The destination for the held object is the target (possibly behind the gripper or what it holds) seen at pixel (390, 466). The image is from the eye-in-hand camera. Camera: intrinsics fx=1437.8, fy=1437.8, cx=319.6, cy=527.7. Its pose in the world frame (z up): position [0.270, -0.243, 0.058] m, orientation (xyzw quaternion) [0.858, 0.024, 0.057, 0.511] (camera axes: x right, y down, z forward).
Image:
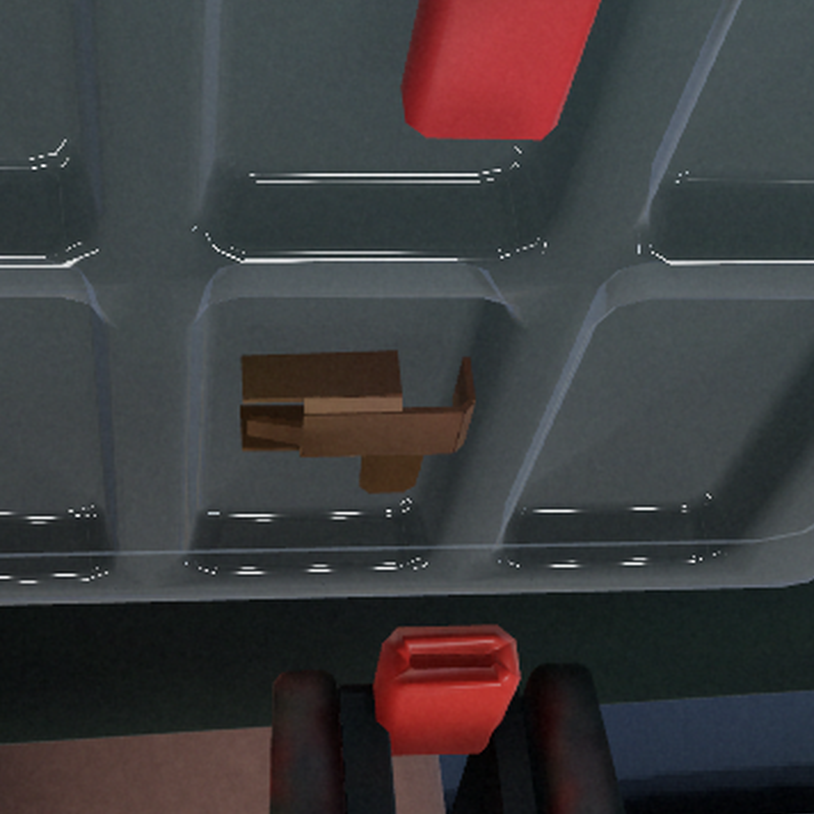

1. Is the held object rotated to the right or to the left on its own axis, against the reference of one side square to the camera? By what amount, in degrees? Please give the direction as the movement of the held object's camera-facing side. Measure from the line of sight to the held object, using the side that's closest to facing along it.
9° right
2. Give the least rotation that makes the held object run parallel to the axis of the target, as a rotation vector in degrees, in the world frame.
[0, 1, 0]
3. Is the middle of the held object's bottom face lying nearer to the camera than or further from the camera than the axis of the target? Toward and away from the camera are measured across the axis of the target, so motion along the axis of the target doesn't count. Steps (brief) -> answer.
Leading end at [436, 661], target at [390, 466]
Gap along the axis ≈ 18.2 mm
Pushed straight on, it lands at [407, 418]
Its miss has a component of 46.3 px nearer to the camera
Scale that way ≈ 7.3 px/mm
Offset = 46.3 / 7.3 = 6.3 mm
Final answer: nearer
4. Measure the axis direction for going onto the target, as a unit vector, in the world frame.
[0.00, 0.00, -1.00]
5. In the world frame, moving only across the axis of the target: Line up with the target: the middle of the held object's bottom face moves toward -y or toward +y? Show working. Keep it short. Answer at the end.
Move to the right ≈ -1.6 mm, along [0.98, 0.21, 0.00]
Move further from the camera ≈ 6.3 mm, along [0.21, -0.98, 0.00]
y: -1.6 × 0.21 + 6.3 × -0.98 = -6.5 mm
Final answer: -y
